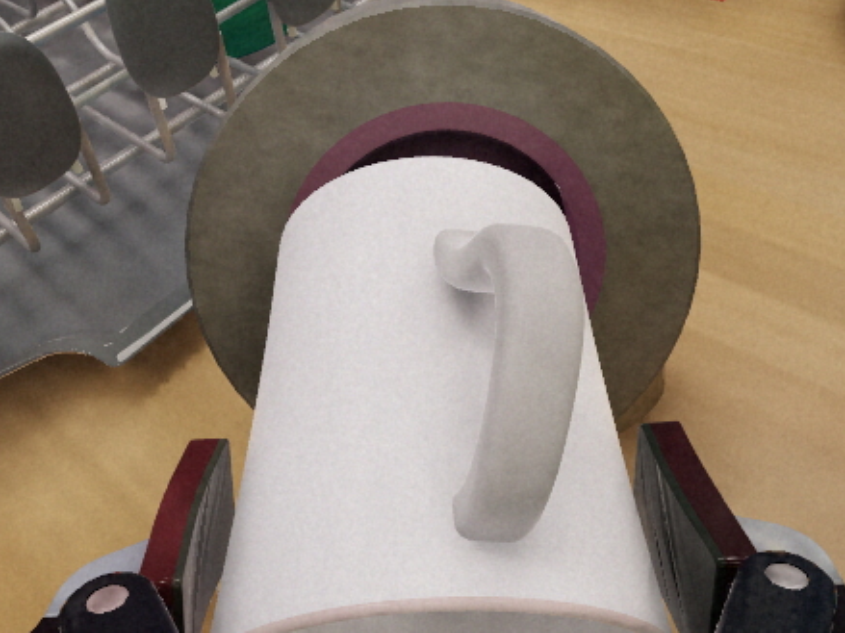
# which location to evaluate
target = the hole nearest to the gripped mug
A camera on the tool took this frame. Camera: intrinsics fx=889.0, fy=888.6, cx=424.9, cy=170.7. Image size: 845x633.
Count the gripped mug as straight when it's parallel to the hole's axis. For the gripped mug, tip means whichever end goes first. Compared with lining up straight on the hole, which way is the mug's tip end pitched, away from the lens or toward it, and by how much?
Toward the lens, 32.1°
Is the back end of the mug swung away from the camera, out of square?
Yes
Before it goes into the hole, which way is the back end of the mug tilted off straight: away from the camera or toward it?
The back end is tilted 32.1° away from the camera.
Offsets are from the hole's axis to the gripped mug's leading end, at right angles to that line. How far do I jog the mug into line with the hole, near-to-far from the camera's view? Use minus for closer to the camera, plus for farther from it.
+9.4 mm
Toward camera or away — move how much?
9.4 mm away from the camera.
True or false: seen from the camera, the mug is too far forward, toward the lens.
True
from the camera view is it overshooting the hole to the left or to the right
to the left
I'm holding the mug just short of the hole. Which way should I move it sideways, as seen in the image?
Right.
